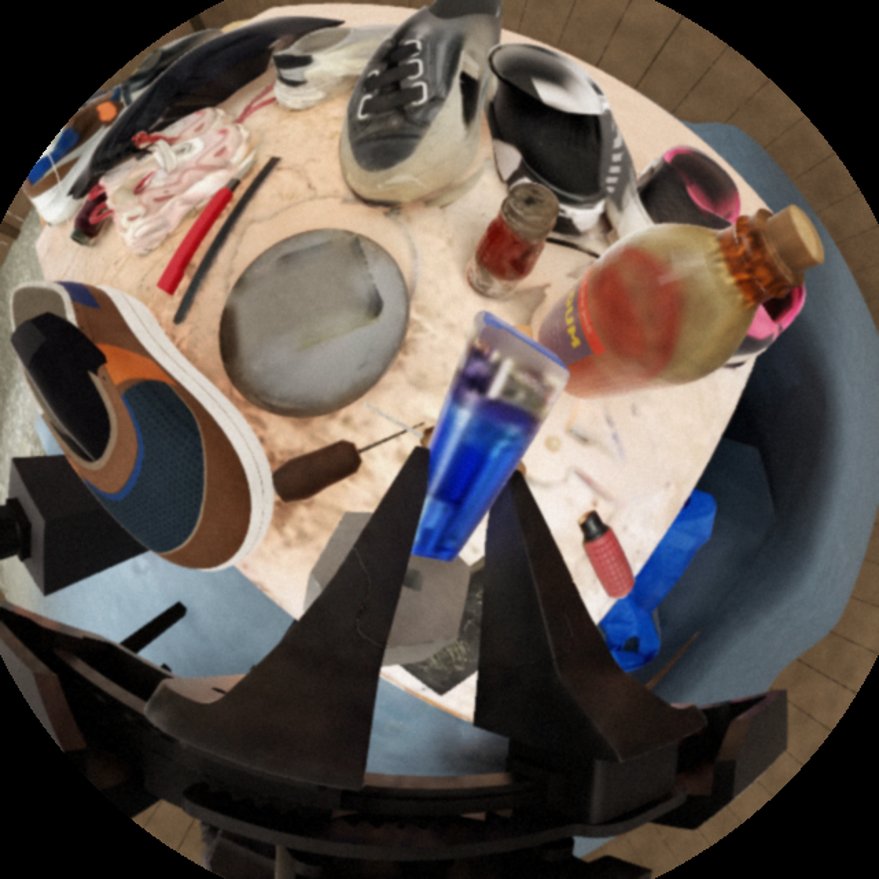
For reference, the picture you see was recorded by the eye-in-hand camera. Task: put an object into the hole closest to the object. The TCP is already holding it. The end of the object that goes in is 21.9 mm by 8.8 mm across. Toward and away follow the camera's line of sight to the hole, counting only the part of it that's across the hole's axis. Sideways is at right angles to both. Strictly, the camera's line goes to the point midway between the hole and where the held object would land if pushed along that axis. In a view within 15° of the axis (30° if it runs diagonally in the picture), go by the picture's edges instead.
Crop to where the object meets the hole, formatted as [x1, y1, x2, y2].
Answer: [290, 310, 640, 660]
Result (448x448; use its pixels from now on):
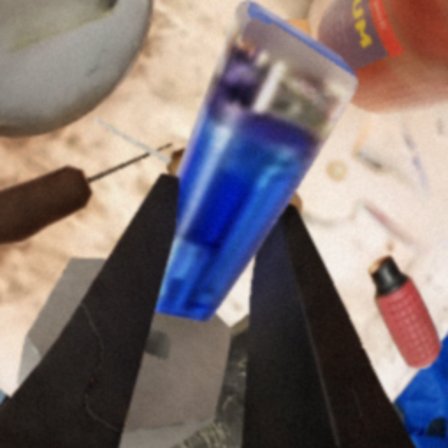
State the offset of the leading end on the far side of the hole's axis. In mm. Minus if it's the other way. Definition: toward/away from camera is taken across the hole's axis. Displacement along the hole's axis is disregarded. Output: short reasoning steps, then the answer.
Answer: Leading end at (172, 305), hole at (138, 335)
Gap along the axis ≈ 22.9 mm
Pushed straight in, it lands at (146, 341)
Its miss has a component of 0.8 px nearer to the camera
Scale that way ≈ 2.6 px/mm
Offset = 0.8 / 2.6 = 0.3 mm
Final answer: -0.3
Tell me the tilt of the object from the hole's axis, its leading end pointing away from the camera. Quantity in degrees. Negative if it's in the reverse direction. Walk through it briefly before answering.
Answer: If it were straight, the object would be seen about 39° from end-on
It's seen about 34° from end-on
Its tail end leans 39 - 34 = 5° nearer to the camera, so its leading end points further from the camera
Final answer: +5
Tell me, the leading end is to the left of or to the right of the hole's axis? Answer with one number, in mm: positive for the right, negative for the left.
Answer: +3.2
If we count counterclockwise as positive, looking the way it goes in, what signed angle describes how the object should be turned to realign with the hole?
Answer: -11°
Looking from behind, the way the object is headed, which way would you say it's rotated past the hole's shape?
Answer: Counterclockwise.
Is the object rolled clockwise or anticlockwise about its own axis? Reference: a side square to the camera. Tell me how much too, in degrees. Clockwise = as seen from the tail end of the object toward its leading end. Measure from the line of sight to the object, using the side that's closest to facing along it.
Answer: 18 degrees anticlockwise
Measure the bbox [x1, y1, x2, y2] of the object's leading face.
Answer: [136, 286, 208, 324]
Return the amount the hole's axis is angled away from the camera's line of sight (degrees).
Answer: 33
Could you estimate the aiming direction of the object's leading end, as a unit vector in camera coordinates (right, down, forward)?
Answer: [-0.29, 0.74, 0.61]
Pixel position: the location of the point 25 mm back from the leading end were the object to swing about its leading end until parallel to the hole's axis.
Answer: (209, 250)
